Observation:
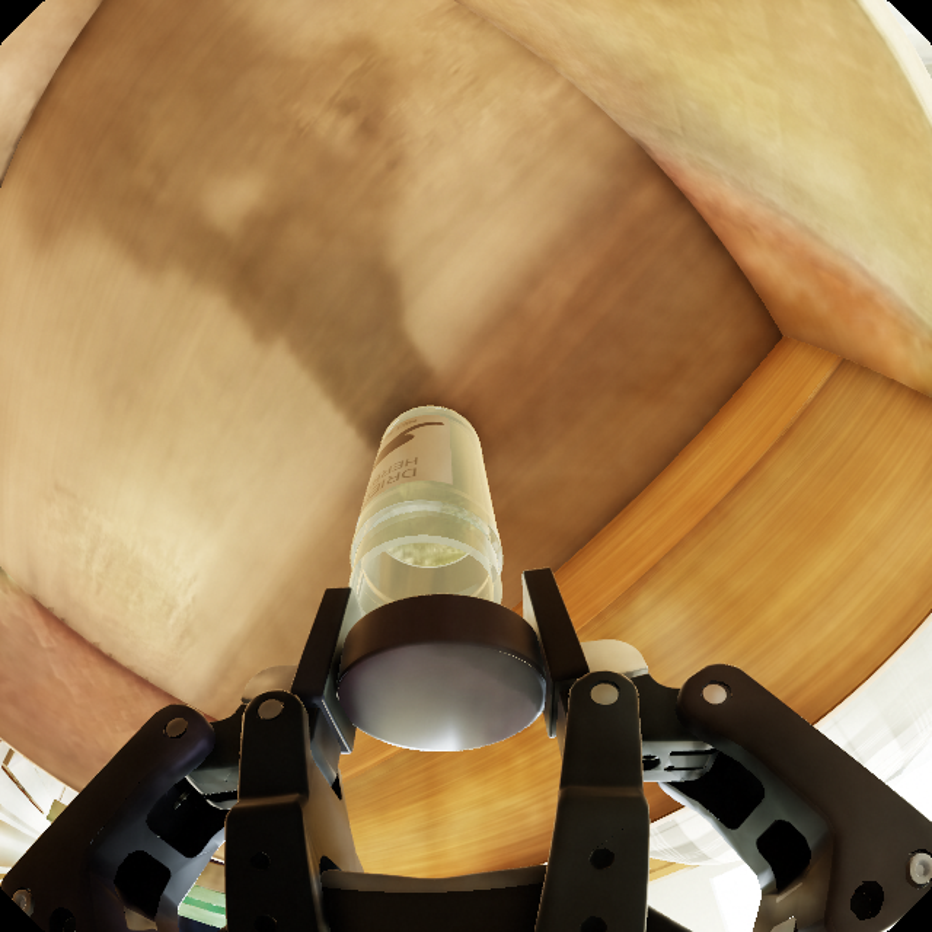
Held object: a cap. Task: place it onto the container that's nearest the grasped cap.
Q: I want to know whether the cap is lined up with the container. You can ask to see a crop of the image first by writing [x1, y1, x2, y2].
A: [300, 470, 590, 760]
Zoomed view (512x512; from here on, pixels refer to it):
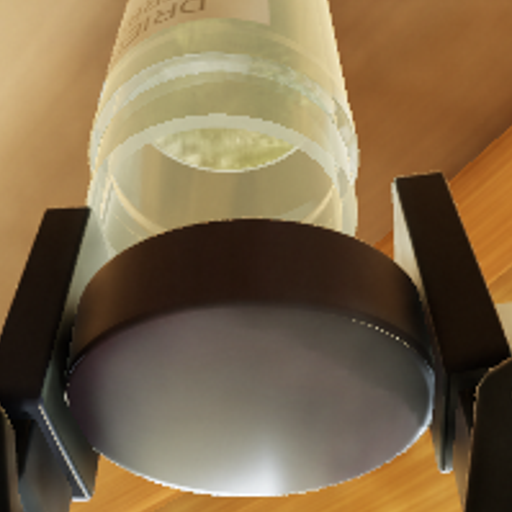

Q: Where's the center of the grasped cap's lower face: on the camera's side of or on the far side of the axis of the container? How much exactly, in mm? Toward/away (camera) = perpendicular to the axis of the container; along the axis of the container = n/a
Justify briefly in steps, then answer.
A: Leading end at (251, 340), container at (222, 224)
Gap along the axis ≈ 18.6 mm
Pushed straight on, it lands at (248, 238)
Its miss has a component of 14.3 px away from the camera
Scale that way ≈ 4.92 px/mm
Offset = 14.3 / 4.92 = 2.9 mm
Answer: 2.9 mm to the far side

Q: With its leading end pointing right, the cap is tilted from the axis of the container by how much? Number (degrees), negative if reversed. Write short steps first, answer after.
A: Leading end at (251, 340)
10 mm back along its center line: (252, 405)
If it were straight, that would be at (253, 405)
The difference has a component of 0.5 px left
At about 8.58 px/mm, that's 0.5 / 8.58 = 0.1 mm
Its back end leans asin(0.1 / 10) = 1° that way, so its leading end points right
Answer: 1

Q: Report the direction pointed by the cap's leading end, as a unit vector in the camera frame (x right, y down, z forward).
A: [-0.06, -0.45, 0.89]
